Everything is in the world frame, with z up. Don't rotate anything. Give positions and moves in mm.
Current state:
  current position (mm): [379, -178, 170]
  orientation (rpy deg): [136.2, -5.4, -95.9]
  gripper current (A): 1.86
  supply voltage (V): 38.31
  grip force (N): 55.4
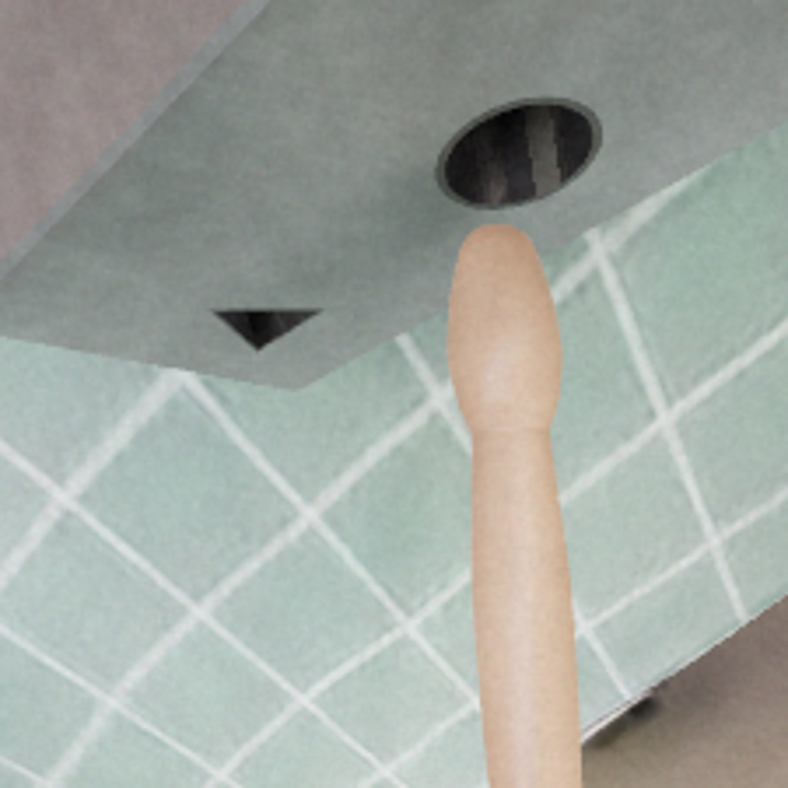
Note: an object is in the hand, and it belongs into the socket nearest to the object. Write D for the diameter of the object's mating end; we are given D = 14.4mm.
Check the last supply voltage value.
38.31 V
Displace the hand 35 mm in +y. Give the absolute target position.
[379, -143, 170]
